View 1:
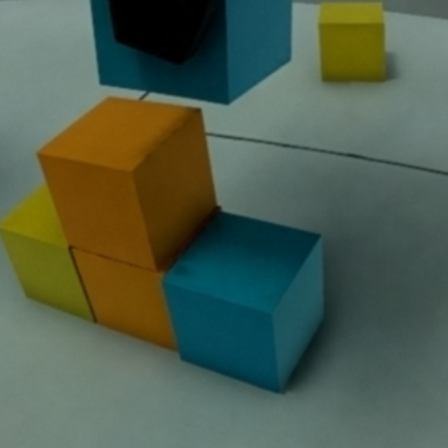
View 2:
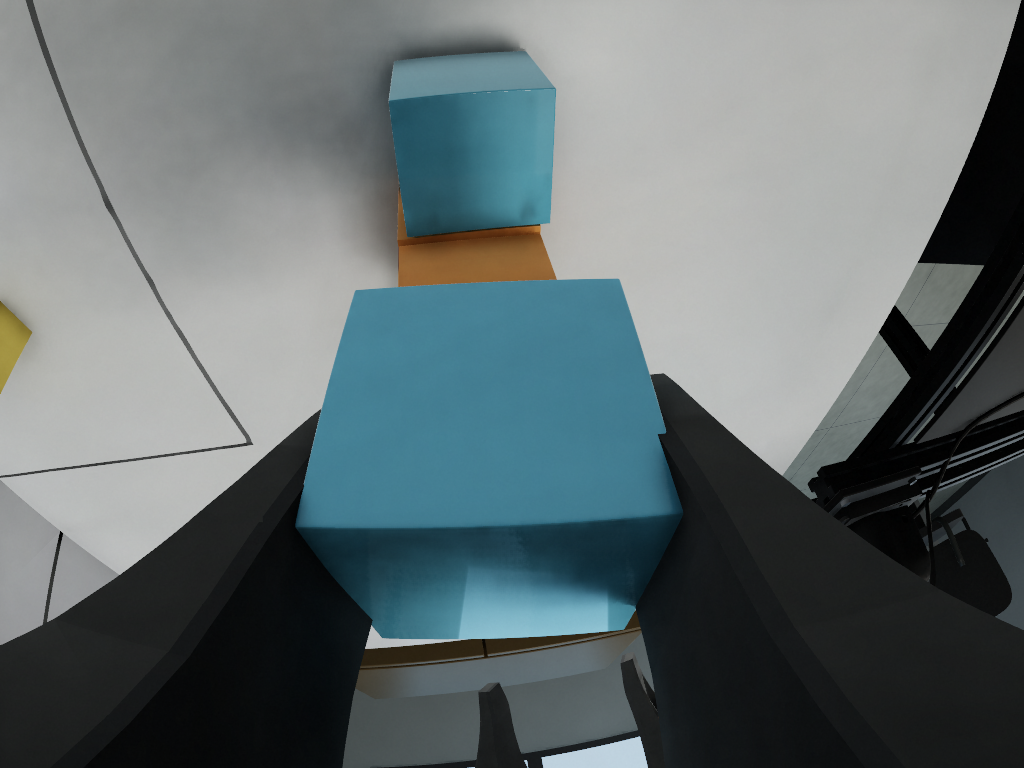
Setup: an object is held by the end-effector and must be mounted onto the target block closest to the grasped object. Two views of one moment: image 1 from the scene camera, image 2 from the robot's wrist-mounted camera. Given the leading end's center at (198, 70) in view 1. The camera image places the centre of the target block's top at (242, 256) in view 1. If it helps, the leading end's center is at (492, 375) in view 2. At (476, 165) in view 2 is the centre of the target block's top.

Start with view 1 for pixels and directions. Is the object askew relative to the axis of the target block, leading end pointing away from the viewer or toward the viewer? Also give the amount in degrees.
toward, 4 degrees
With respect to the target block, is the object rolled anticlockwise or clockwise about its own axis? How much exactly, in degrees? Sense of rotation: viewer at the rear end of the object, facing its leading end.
anticlockwise, 1 degree
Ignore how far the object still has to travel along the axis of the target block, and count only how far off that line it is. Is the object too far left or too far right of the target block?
left
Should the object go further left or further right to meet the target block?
right
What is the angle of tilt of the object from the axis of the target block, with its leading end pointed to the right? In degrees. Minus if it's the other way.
-6
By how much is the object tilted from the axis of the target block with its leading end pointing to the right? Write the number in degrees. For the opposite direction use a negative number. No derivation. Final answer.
-6
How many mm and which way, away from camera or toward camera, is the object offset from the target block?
8.5 mm away from the camera.
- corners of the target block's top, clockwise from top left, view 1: (218, 209), (322, 233), (271, 313), (159, 280)
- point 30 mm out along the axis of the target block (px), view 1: (232, 180)
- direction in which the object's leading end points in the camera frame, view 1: [0.04, 0.77, 0.63]
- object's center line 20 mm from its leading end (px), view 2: (494, 472)
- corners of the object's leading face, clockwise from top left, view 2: (354, 289), (619, 277), (595, 440), (399, 448)
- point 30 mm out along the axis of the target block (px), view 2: (491, 226)
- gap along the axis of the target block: 63.3 mm
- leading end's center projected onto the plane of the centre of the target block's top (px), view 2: (460, 196)
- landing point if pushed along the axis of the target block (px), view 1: (226, 242)
